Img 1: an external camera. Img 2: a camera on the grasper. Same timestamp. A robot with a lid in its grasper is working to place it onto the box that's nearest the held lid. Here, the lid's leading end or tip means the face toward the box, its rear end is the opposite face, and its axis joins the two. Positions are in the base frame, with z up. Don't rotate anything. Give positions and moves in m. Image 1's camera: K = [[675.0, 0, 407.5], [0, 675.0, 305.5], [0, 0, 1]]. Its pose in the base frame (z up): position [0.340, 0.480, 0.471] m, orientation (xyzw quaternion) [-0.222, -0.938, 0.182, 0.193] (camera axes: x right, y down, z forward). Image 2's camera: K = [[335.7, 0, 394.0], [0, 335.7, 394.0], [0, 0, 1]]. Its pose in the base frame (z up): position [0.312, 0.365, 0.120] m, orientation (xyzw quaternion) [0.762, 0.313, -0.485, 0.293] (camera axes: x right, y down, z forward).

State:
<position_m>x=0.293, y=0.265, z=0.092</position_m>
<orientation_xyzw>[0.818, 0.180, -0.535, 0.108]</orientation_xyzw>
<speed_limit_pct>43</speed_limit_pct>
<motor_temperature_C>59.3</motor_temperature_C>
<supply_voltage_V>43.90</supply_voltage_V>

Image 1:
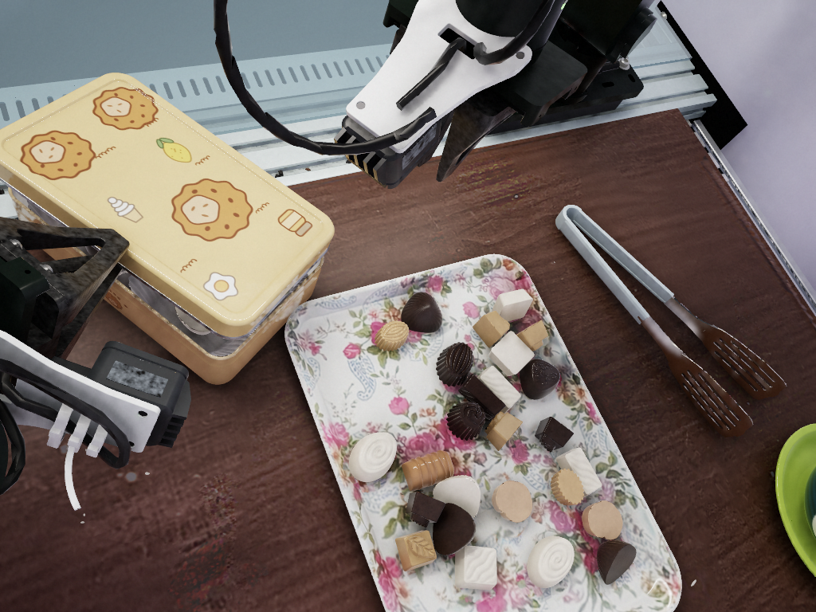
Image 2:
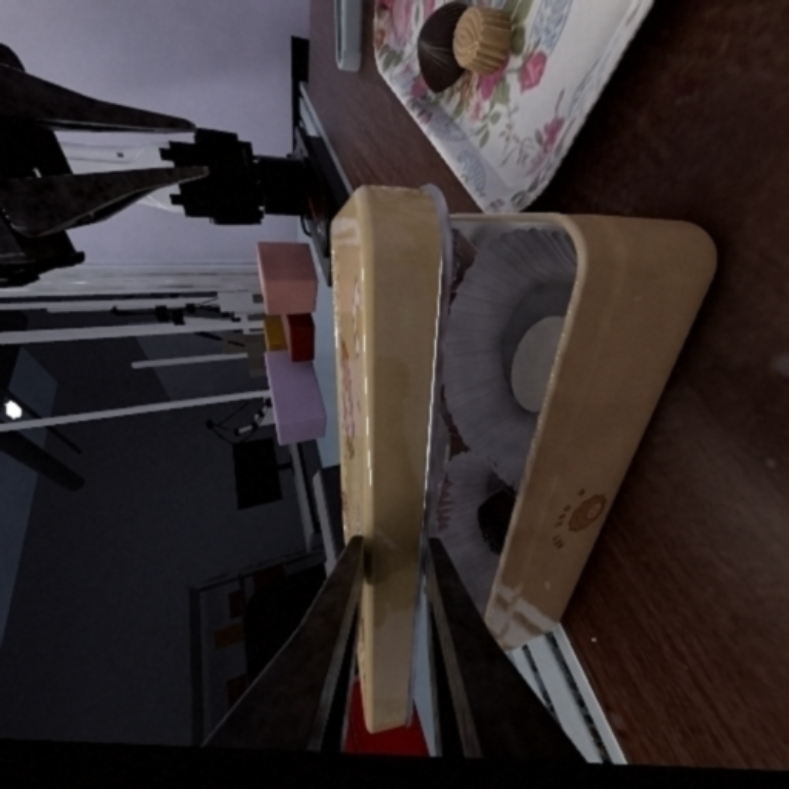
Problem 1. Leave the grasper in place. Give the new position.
x=0.293, y=0.265, z=0.092
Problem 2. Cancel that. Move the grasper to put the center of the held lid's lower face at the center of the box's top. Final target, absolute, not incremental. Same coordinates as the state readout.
x=0.292, y=0.266, z=0.070
